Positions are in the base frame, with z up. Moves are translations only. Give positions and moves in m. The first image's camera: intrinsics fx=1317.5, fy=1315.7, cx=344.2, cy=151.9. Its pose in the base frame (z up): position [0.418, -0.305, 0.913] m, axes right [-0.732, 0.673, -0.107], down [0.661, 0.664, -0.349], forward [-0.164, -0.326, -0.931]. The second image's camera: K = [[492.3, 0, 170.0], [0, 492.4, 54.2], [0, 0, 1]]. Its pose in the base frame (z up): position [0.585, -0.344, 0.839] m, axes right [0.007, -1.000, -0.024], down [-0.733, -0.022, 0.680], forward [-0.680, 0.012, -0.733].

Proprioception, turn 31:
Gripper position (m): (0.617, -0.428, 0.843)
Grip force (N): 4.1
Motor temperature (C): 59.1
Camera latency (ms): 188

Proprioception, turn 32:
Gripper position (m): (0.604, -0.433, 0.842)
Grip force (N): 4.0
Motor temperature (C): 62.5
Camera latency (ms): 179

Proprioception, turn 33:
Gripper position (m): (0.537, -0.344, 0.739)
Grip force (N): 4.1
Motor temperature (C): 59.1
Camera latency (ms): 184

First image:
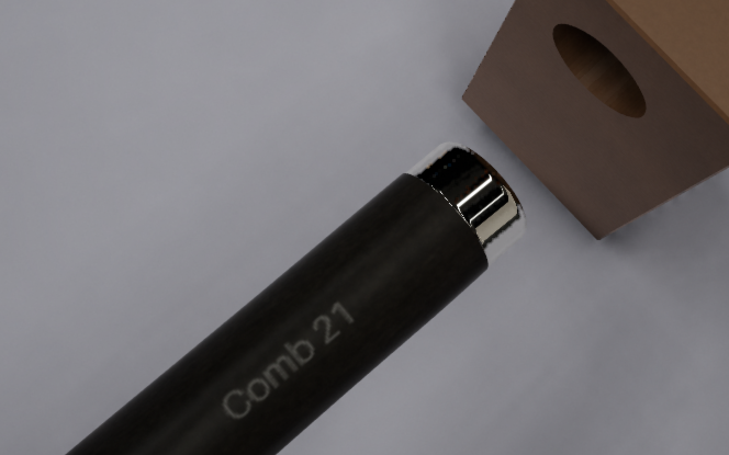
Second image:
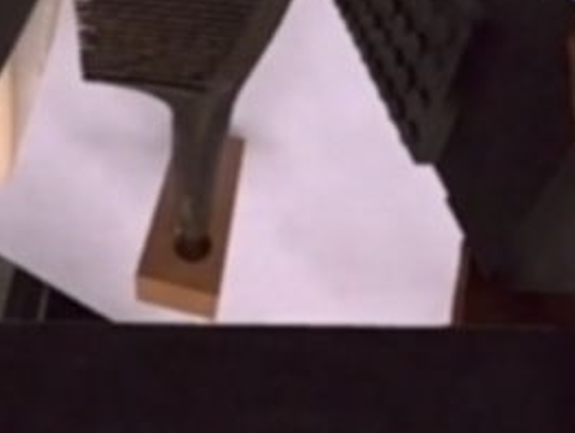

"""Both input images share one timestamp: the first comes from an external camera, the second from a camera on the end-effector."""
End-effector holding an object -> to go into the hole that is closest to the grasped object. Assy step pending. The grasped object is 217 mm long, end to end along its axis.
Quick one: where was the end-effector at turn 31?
(0.617, -0.428, 0.843)

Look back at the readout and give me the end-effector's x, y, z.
(0.537, -0.344, 0.739)

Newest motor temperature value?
59.1 C

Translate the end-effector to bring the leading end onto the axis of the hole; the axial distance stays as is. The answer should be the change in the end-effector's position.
(0.000, -0.002, -0.003)

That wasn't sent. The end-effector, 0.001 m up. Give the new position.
(0.537, -0.344, 0.740)
